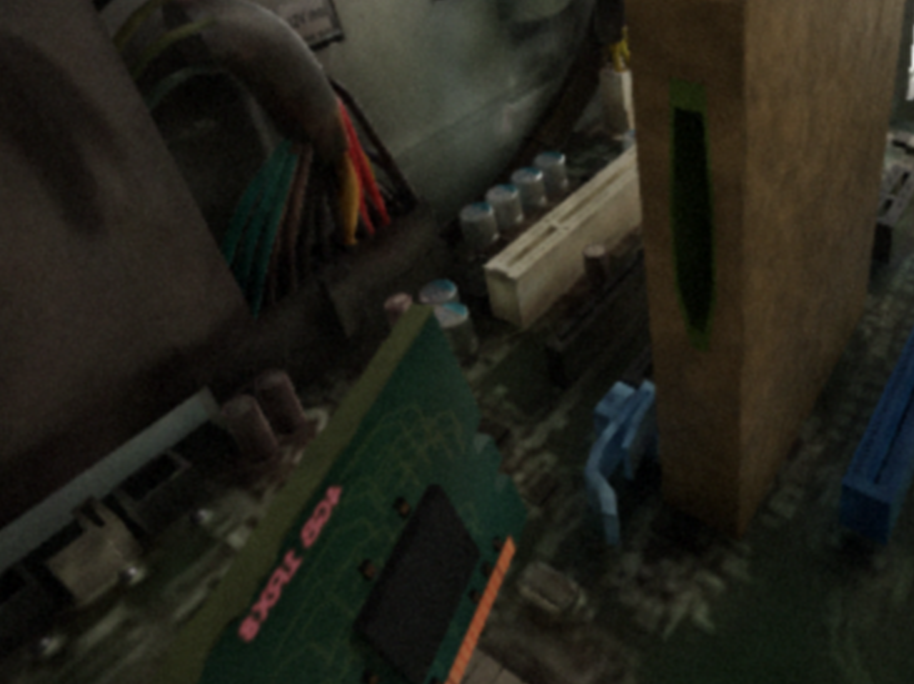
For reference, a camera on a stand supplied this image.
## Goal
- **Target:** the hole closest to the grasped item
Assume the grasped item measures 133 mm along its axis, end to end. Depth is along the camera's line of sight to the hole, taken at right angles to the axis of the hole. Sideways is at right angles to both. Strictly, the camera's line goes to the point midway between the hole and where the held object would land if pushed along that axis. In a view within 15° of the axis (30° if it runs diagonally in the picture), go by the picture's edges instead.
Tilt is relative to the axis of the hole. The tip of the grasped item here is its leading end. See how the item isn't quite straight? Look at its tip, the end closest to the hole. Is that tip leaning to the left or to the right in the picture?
Left

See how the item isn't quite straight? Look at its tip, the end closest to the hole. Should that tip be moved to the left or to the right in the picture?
Right

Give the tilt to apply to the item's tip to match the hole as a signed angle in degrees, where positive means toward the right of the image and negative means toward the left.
+17°

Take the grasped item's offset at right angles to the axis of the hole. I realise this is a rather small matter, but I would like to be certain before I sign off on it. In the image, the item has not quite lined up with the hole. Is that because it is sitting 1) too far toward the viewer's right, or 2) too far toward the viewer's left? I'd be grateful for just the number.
2

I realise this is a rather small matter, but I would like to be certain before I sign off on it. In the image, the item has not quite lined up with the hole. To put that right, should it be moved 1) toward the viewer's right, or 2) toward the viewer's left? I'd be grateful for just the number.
1

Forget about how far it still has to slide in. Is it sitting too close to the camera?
Yes
